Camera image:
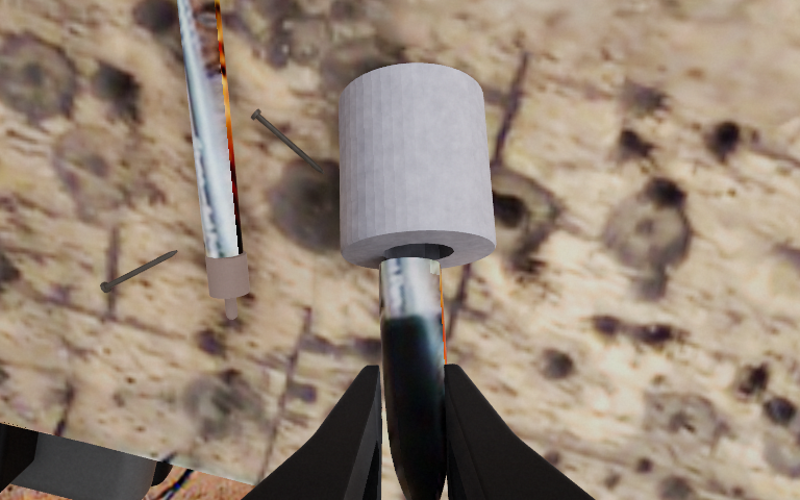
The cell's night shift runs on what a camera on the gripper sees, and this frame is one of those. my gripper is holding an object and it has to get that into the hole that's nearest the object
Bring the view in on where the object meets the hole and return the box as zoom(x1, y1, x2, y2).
zoom(200, 140, 560, 500)
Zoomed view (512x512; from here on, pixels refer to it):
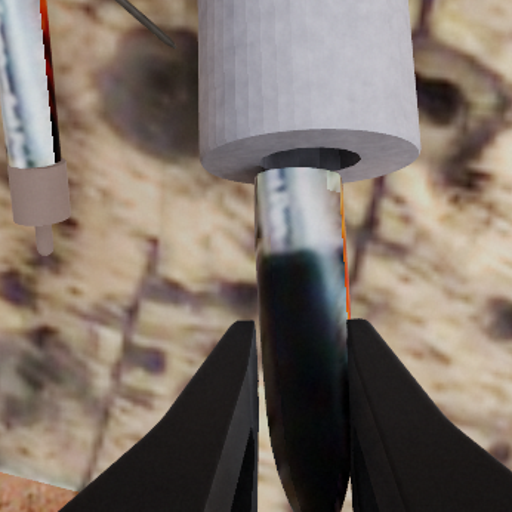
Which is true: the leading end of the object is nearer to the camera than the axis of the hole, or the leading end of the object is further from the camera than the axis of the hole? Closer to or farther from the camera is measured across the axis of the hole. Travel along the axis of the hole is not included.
Further
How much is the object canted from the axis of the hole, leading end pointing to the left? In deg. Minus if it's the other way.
0
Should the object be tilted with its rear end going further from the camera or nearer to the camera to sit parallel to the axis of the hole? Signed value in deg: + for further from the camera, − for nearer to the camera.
-1
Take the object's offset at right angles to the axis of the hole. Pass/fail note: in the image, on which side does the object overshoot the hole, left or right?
Left
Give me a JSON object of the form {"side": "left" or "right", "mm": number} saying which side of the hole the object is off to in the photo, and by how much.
{"side": "left", "mm": 2}
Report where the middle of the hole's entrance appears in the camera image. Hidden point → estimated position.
(310, 161)
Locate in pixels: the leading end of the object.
(297, 176)
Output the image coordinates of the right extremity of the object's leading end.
(341, 174)
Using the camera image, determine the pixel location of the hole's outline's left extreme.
(259, 163)
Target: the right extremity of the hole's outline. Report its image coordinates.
(361, 158)
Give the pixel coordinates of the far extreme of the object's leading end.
(298, 185)
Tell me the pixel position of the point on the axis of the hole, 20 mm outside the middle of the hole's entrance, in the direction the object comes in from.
(316, 298)
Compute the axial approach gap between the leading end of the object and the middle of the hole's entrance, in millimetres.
1 mm
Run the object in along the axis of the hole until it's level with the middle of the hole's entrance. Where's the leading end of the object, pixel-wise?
(297, 170)
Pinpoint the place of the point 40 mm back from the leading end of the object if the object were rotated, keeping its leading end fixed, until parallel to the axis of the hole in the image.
(310, 453)
